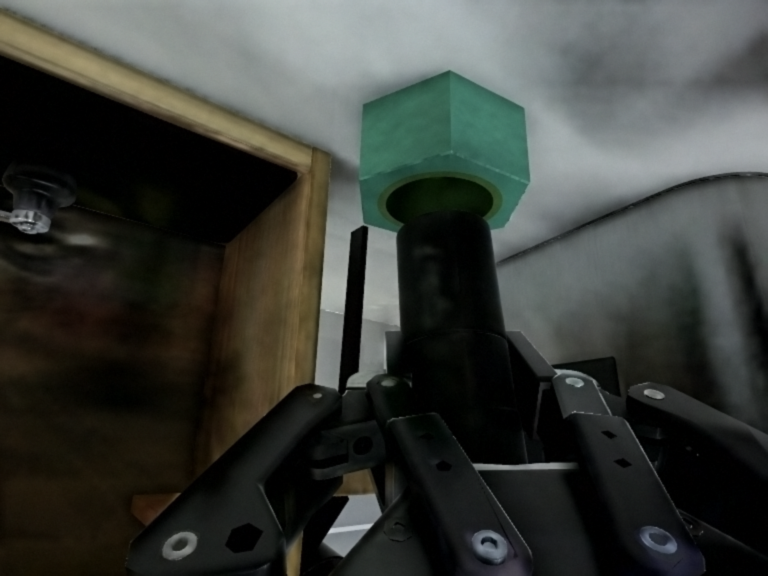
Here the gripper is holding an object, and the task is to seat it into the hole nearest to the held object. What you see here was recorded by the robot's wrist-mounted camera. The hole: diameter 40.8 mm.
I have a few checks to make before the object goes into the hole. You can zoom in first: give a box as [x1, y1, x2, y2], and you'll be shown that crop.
[270, 10, 730, 470]
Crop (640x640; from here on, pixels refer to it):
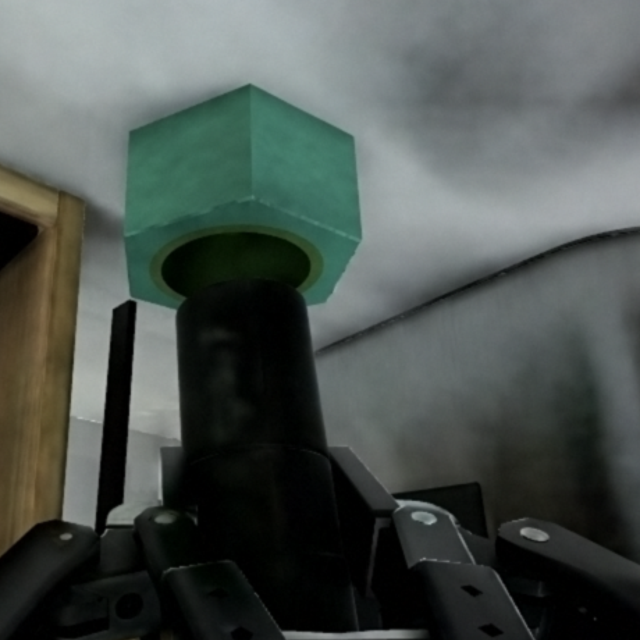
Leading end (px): (240, 313)
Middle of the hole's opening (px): (234, 272)
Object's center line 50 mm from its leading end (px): (256, 483)
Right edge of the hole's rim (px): (310, 270)
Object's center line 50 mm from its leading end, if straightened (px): (242, 487)
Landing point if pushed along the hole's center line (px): (239, 289)
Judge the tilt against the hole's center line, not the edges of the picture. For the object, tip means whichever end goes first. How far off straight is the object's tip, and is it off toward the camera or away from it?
6°, away from the camera
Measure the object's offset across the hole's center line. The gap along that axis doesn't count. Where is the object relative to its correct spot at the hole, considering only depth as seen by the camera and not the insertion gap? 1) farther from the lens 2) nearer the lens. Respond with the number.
1
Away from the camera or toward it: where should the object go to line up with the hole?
Toward it
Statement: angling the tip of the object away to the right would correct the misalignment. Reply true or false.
true
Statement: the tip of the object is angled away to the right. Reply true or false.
false
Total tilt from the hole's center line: 7°
